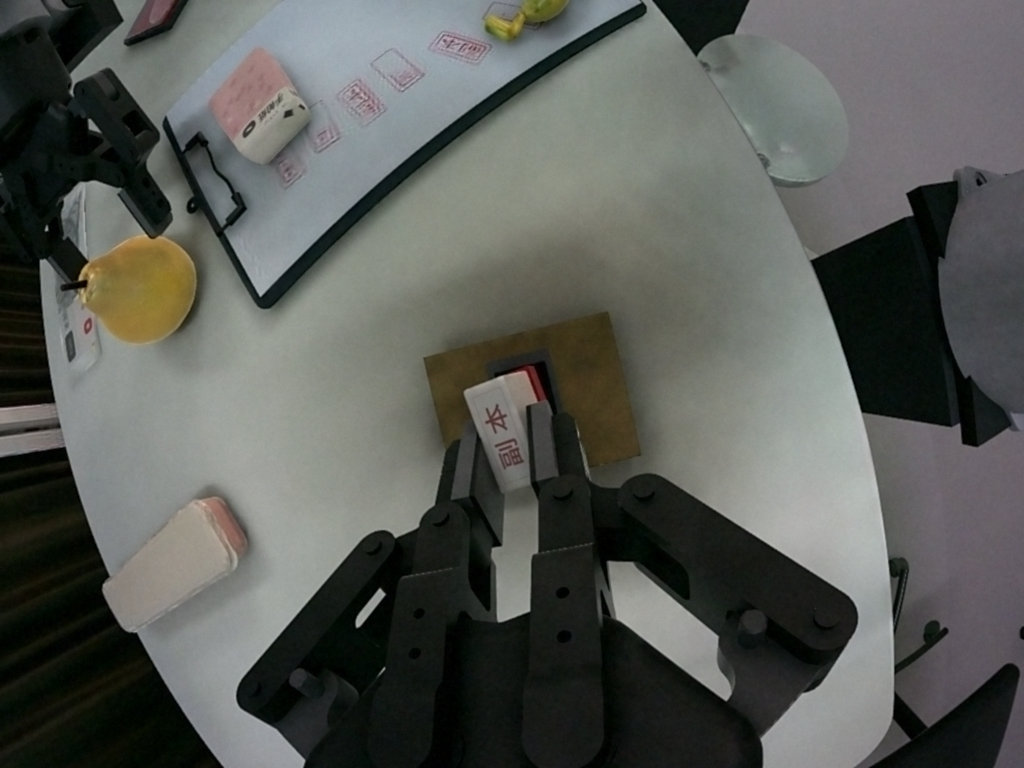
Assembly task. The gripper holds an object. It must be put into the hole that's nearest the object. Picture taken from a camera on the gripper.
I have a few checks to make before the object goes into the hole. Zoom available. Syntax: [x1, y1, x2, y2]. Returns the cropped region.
[420, 310, 600, 490]
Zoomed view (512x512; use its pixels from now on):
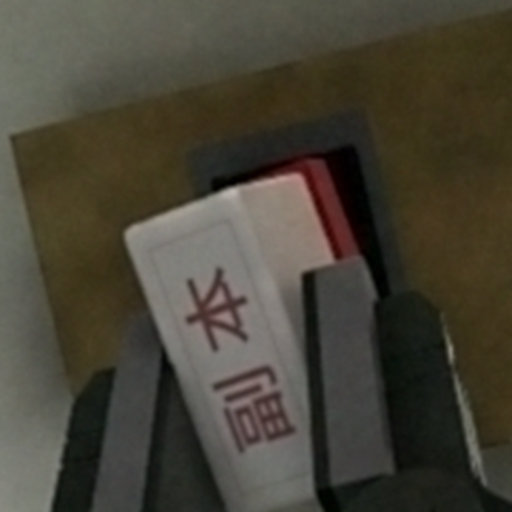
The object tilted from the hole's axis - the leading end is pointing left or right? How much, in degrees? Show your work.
Leading end at (311, 295)
50 mm back along its center line: (256, 341)
If it were straight, that would be at (273, 338)
The difference has a component of 16.5 px left
At about 8.86 px/mm, that's 16.5 / 8.86 = 1.9 mm
Its tail end leans asin(1.9 / 50) = 2° that way, so its leading end points right
Answer: 2 degrees right
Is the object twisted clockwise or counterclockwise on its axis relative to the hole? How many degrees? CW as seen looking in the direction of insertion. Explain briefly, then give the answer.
Across its leading end, its midline runs from (268, 179) to (353, 409)
Matched to the hole, that would run from (282, 175) to (339, 413)
So it's rolled about 7° counterclockwise
Answer: 7 degrees counterclockwise
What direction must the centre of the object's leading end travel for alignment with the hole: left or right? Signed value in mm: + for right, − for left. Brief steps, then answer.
Leading end at (311, 295), hole at (313, 293)
Gap along the axis ≈ 5.5 mm
Pushed straight in, it lands at (314, 291)
Its miss has a component of 0.5 px right
Scale that way ≈ 6.47 px/mm
Offset = 0.5 / 6.47 = 0.1 mm
Answer: -0.1
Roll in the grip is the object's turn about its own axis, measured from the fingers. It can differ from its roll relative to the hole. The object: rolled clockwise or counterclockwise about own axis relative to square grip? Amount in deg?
5 degrees counterclockwise
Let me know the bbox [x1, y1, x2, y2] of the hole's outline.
[209, 142, 418, 440]
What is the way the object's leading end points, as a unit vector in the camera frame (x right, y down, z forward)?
[0.16, -0.04, 0.99]
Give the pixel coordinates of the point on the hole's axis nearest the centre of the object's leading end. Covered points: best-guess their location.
(310, 296)
